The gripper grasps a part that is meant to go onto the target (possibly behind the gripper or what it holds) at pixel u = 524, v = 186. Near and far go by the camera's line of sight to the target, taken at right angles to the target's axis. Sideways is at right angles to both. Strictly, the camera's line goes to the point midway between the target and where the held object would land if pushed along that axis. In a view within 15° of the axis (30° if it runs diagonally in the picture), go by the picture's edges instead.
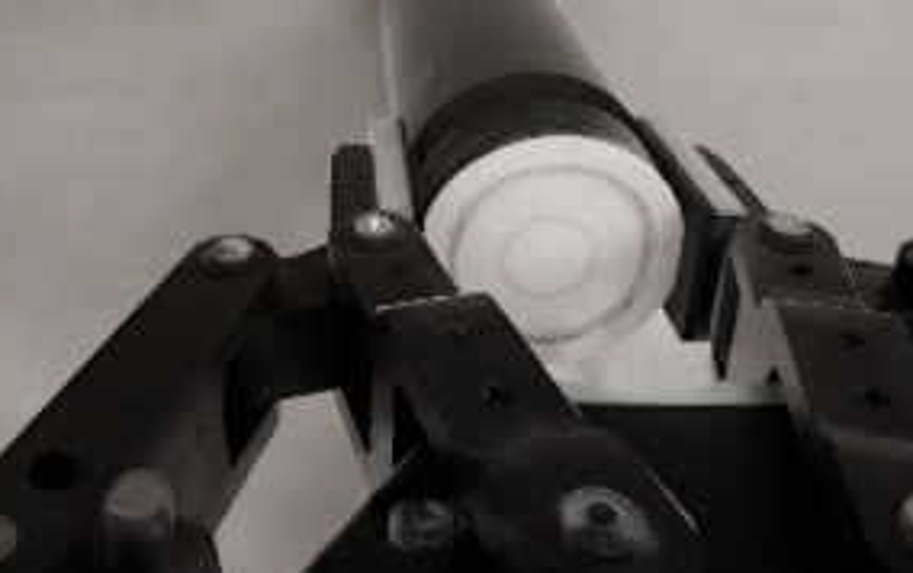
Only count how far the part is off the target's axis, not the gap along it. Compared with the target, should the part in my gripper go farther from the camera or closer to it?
It should go closer to the camera.
